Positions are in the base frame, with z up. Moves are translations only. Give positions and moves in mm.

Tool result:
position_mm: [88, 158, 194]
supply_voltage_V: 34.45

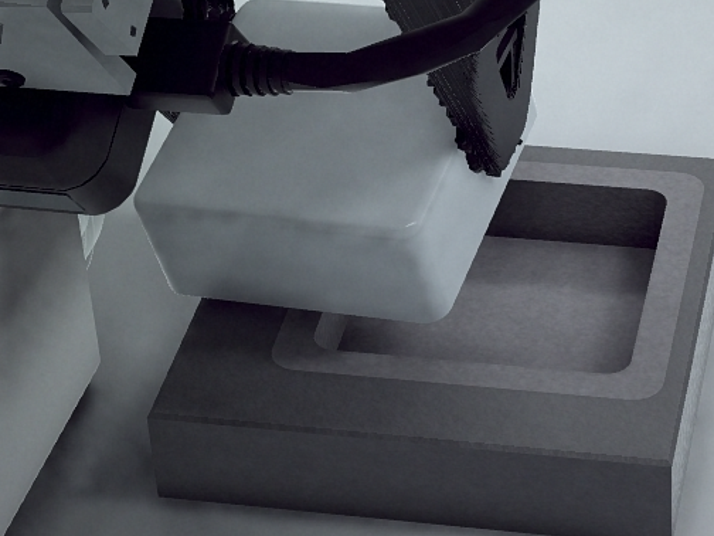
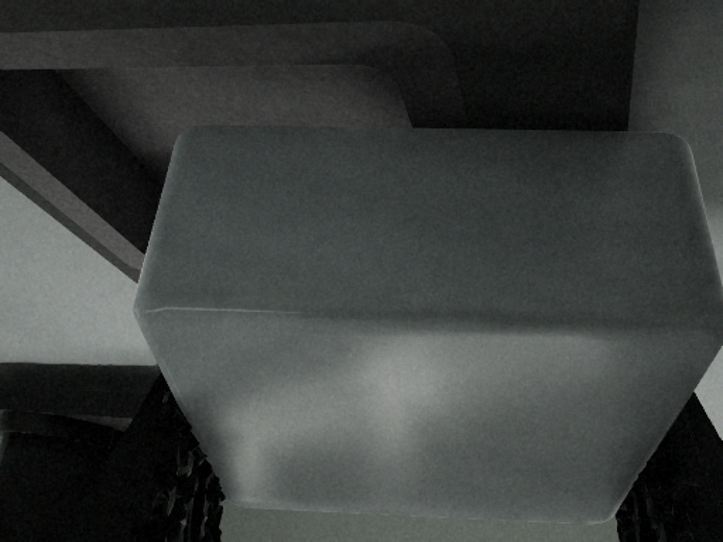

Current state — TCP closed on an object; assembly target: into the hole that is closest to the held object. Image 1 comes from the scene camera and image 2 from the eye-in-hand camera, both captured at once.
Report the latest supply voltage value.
34.45 V
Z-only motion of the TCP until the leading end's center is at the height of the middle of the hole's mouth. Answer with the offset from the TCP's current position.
[0, 0, -10]
